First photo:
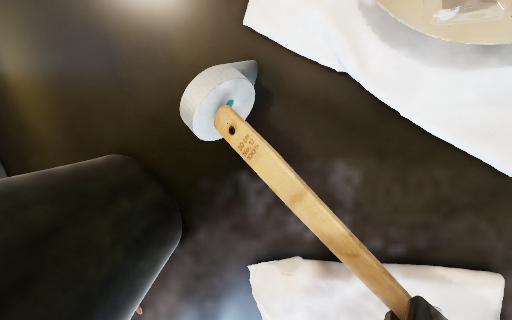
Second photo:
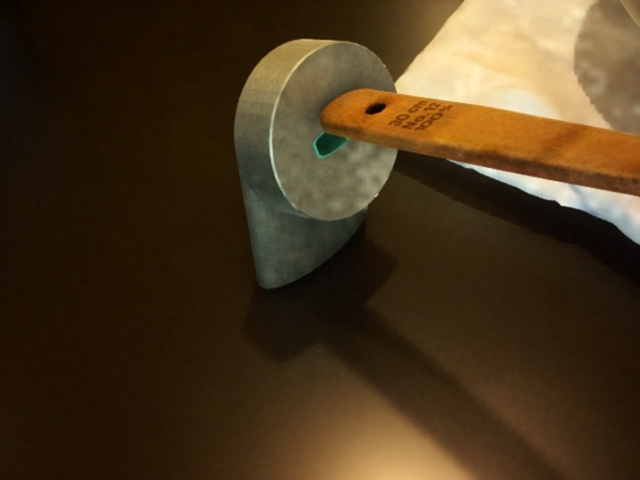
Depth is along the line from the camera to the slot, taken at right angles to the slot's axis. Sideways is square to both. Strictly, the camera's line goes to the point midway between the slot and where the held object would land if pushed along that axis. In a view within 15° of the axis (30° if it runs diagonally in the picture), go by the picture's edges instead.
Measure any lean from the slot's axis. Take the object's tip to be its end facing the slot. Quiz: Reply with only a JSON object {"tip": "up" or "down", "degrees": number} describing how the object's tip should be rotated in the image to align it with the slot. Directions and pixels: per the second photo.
{"tip": "down", "degrees": 2}
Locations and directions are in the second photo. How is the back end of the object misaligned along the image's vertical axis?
Tilted down
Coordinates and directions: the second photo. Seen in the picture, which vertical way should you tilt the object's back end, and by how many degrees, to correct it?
Up, 2°
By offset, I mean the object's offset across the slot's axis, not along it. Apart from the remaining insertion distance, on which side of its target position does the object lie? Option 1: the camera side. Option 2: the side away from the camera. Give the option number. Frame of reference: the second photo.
1
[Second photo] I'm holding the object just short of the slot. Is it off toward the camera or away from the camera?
It's off toward the camera.
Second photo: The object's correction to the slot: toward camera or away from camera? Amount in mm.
Away from camera, 5.7 mm.
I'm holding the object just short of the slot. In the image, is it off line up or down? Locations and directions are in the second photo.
up
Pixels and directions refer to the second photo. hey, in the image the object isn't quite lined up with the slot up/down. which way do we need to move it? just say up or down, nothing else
down
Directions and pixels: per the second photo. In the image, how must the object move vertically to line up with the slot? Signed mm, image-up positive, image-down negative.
-7.7 mm
